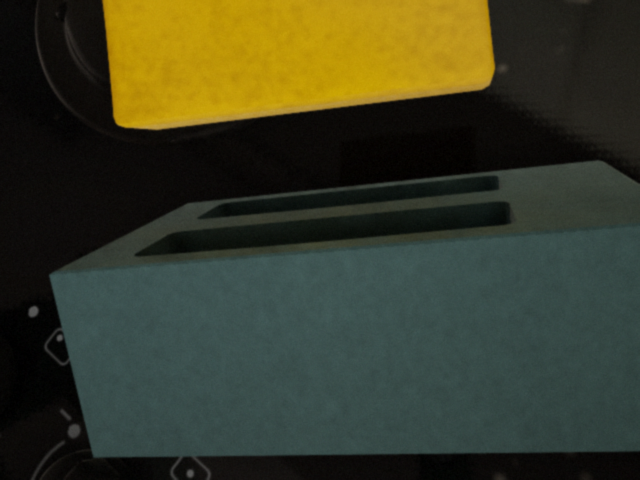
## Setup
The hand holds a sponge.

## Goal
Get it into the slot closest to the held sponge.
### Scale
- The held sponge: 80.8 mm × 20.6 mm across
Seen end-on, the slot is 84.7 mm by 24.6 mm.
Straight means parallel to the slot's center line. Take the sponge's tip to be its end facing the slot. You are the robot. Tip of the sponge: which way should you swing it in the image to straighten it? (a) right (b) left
a
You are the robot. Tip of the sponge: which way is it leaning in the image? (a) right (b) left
b
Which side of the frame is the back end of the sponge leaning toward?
Right
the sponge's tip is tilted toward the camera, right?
yes
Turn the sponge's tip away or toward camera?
away
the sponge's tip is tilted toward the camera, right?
yes
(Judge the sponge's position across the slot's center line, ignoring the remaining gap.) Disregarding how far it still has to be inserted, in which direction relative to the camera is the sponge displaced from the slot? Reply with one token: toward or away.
toward
